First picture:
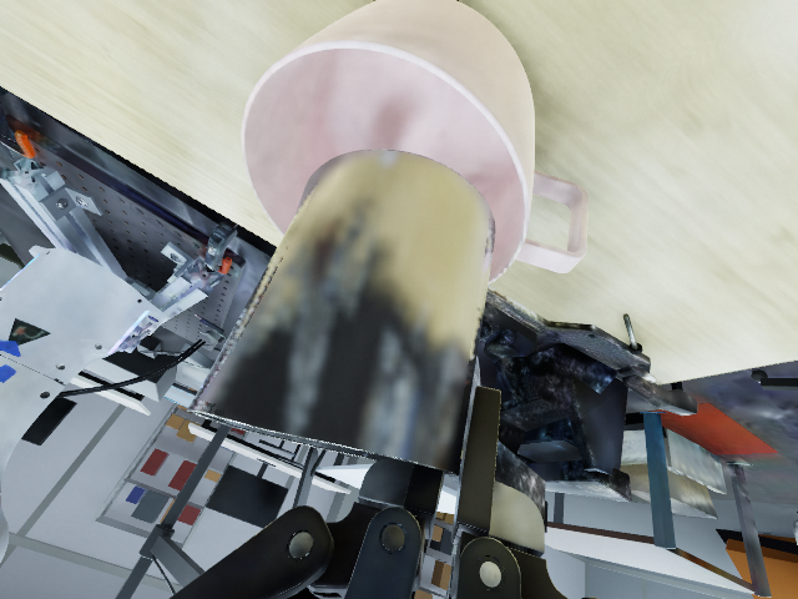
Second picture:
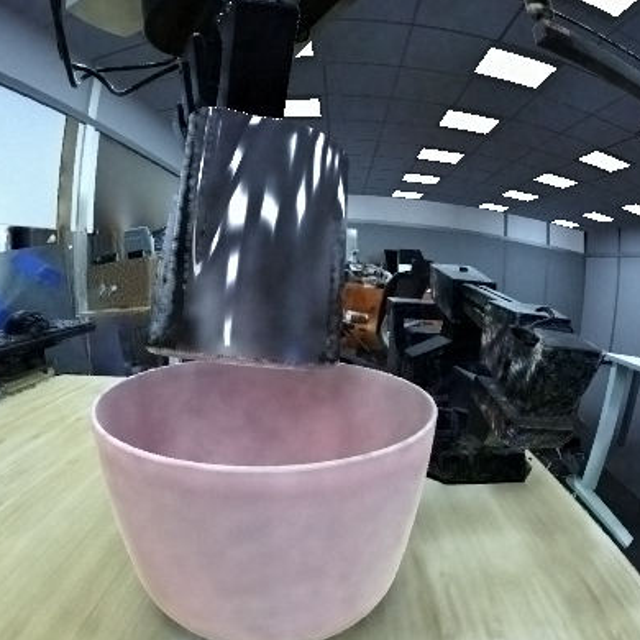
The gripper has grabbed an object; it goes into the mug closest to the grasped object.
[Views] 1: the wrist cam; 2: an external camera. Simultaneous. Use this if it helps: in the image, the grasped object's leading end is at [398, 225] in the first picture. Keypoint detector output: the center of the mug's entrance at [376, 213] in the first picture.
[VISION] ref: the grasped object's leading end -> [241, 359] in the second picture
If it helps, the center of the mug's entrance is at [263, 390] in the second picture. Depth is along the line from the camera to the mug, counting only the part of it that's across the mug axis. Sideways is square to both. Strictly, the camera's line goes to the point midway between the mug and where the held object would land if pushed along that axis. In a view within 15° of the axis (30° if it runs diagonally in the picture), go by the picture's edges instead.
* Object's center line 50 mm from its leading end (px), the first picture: [369, 342]
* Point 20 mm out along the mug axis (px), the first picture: [359, 244]
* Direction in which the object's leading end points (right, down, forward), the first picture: [0.19, -0.88, 0.44]
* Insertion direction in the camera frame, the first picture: [0.31, -0.78, 0.55]
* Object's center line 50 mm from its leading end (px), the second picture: [256, 234]
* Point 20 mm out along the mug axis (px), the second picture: [264, 336]
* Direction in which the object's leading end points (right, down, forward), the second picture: [-0.11, 0.98, 0.13]
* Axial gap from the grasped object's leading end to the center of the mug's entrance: 9.7 mm
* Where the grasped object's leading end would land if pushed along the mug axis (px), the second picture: [242, 382]
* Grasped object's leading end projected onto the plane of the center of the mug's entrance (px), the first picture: [405, 210]
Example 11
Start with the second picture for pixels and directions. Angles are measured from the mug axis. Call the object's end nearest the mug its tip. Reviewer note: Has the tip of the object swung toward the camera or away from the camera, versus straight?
The tip has swung 8.9° toward the camera.
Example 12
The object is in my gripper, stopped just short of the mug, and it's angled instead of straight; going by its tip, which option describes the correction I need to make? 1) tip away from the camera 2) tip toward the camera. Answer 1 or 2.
1
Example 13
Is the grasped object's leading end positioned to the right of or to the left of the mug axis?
Left
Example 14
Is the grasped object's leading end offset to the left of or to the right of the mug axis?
Left
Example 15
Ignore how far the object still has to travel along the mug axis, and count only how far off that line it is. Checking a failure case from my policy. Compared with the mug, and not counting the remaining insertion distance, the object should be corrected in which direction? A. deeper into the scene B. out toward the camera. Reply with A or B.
B
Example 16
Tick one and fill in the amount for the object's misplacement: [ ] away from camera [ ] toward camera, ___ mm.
Away from camera, 11.2 mm
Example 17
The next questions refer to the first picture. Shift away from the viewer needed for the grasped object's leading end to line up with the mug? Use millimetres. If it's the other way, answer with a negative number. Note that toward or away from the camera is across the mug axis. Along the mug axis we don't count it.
9.4
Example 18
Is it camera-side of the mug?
Yes.
